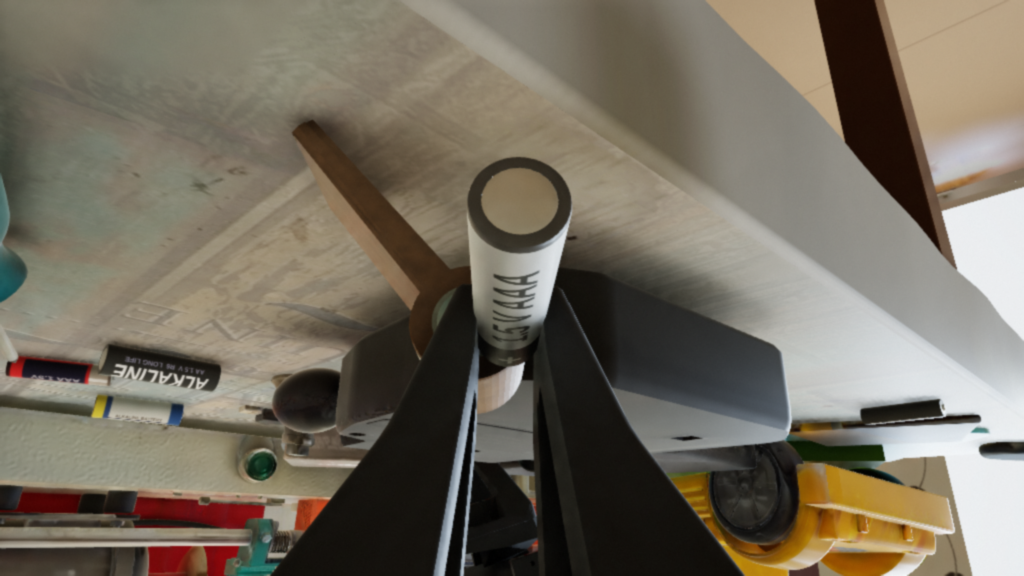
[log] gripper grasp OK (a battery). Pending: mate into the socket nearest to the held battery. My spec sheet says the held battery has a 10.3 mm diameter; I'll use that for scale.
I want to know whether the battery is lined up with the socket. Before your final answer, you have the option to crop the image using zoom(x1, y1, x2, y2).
zoom(360, 170, 610, 420)
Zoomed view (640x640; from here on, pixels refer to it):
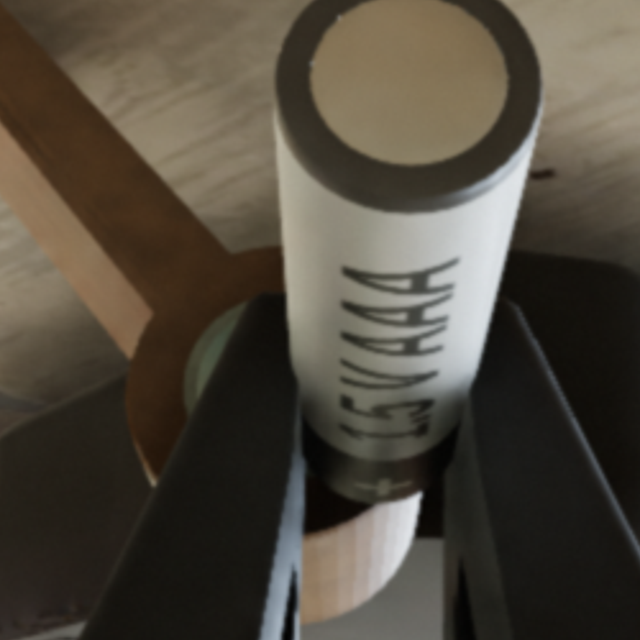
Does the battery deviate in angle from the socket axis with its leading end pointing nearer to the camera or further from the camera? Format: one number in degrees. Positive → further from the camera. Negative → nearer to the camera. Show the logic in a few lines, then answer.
Leading end at (377, 433)
30 mm back along its center line: (395, 234)
If it were straight, that would be at (391, 242)
The difference has a component of 7.6 px further from the camera
At about 20.01 px/mm, that's 7.6 / 20.01 = 0.4 mm
Its rear end leans asin(0.4 / 30) = 1° that way, so its leading end points nearer to the camera
Final answer: -1
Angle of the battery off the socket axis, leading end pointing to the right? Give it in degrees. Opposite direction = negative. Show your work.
Leading end at (377, 433)
30 mm back along its center line: (395, 234)
If it were straight, that would be at (391, 242)
The difference has a component of 4.1 px to the right
At about 21.84 px/mm, that's 4.1 / 21.84 = 0.2 mm
Its rear end leans asin(0.2 / 30) = 0° that way
Final answer: 0
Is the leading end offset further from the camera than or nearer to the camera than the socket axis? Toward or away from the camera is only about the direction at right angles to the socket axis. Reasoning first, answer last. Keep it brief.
Leading end at (377, 433), socket at (282, 386)
Gap along the axis ≈ 6.3 mm
Pushed straight in, it lands at (375, 460)
Its miss has a component of 77.0 px nearer to the camera
Scale that way ≈ 14.15 px/mm
Offset = 77.0 / 14.15 = 5.4 mm
Final answer: Nearer
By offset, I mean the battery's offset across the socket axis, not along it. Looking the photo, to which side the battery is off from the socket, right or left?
Right
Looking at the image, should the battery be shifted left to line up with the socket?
Yes
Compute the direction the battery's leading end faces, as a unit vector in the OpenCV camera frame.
[-0.03, 0.38, 0.92]
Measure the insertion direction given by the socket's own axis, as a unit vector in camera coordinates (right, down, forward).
[-0.03, 0.37, 0.93]
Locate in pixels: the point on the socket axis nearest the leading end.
(278, 355)
